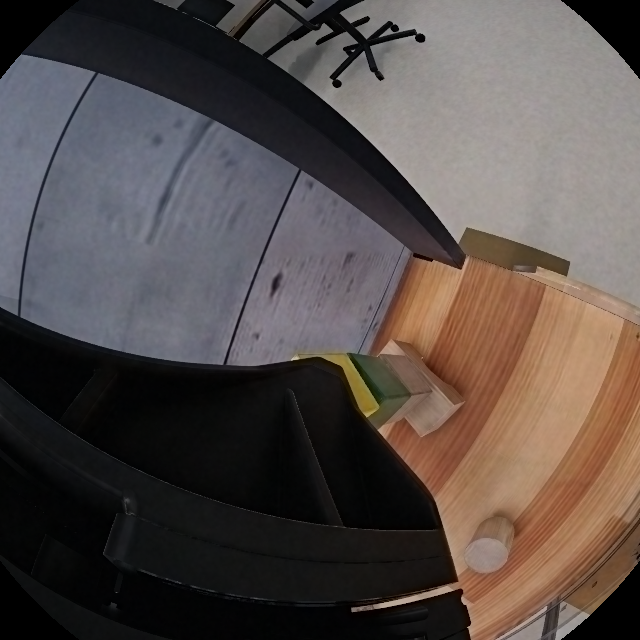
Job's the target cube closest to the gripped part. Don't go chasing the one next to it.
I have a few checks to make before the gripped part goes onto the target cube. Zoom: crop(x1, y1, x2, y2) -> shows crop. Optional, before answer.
crop(290, 330, 450, 490)
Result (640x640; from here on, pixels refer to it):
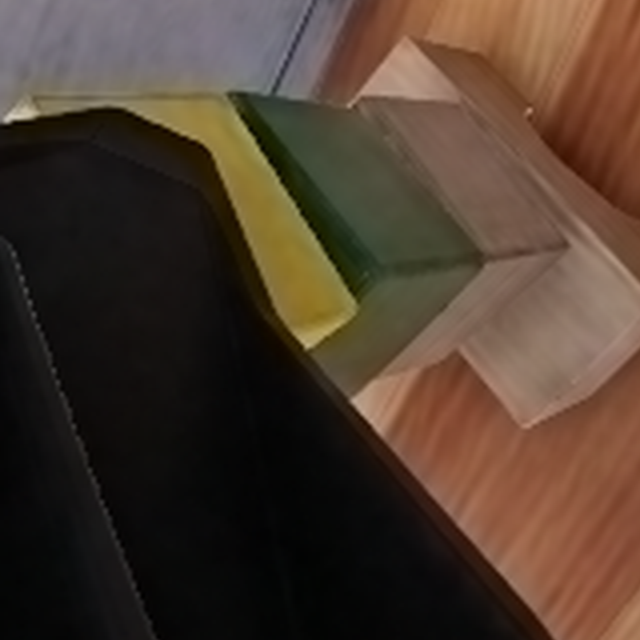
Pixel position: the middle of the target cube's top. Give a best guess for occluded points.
x=224, y=261
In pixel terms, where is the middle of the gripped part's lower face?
x=208, y=267
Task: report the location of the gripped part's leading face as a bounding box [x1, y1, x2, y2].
[80, 88, 363, 433]
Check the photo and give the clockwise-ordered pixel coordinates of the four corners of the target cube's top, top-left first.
x=226, y=82, x=380, y=275, x=220, y=436, x=96, y=246
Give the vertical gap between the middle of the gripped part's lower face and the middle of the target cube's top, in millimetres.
2.9 mm
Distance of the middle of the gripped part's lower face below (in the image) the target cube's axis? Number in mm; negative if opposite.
0.6
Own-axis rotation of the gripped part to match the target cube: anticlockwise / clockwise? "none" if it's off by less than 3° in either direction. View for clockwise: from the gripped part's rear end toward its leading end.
anticlockwise
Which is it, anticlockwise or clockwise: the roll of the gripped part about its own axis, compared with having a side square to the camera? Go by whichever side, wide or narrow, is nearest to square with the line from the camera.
anticlockwise
